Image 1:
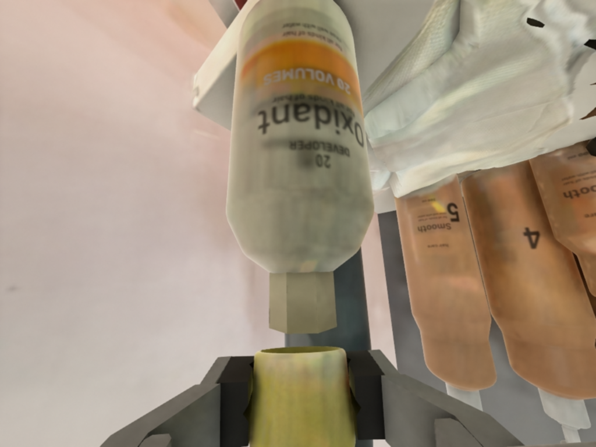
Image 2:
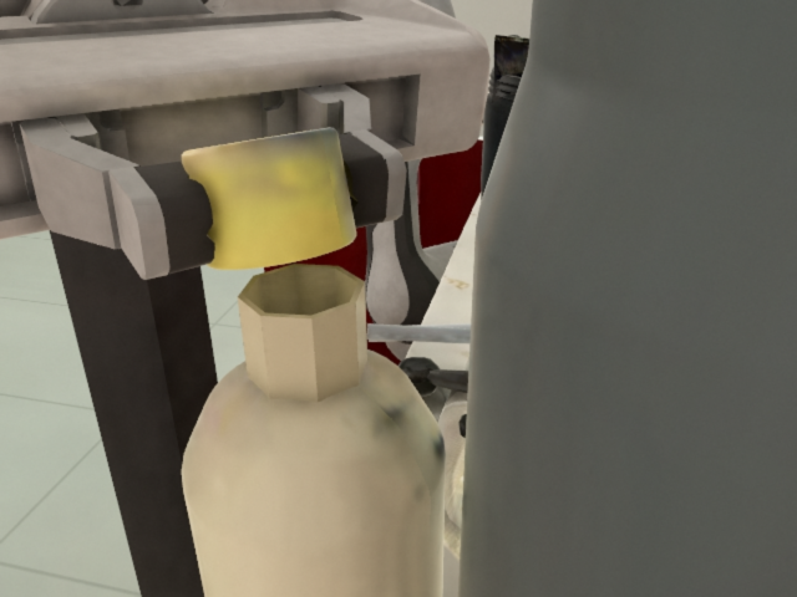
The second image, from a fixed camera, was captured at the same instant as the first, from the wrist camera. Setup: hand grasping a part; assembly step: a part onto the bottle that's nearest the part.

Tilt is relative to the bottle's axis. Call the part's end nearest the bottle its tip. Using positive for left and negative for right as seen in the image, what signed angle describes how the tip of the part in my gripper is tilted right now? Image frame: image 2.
-6°
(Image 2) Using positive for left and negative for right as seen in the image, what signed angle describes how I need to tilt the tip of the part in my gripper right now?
6°
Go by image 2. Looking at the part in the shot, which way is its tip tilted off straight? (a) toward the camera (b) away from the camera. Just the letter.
a
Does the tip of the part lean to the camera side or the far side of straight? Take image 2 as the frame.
It leans to the camera side, by 14°.
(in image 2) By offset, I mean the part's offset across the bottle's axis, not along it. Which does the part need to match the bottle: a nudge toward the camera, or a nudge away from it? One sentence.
It needs a nudge toward the camera.
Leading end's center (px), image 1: (300, 349)
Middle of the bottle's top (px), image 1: (303, 323)
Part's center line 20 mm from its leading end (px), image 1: (302, 420)
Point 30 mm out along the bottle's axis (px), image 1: (305, 410)
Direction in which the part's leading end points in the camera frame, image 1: [-0.03, -0.88, 0.48]
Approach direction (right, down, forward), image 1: [-0.03, -0.97, 0.23]
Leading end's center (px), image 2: (282, 251)
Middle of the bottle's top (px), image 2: (302, 289)
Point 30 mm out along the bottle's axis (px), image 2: (292, 157)
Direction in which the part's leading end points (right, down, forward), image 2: [0.15, 0.96, 0.25]
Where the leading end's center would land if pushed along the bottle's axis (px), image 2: (285, 282)
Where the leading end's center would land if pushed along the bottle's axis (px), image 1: (299, 327)
